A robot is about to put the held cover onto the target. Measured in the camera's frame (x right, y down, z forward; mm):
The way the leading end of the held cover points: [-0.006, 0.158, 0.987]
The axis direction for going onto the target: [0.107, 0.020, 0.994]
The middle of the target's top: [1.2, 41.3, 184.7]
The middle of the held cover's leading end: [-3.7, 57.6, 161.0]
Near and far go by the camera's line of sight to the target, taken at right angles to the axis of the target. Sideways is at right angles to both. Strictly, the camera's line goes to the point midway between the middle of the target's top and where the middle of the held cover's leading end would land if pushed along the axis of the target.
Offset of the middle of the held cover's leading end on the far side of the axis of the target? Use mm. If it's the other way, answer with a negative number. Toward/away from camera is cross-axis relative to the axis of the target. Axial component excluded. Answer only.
+16.3
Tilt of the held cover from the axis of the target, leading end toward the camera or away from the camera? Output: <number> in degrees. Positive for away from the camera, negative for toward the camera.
+10
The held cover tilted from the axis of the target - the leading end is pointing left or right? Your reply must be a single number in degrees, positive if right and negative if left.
-3
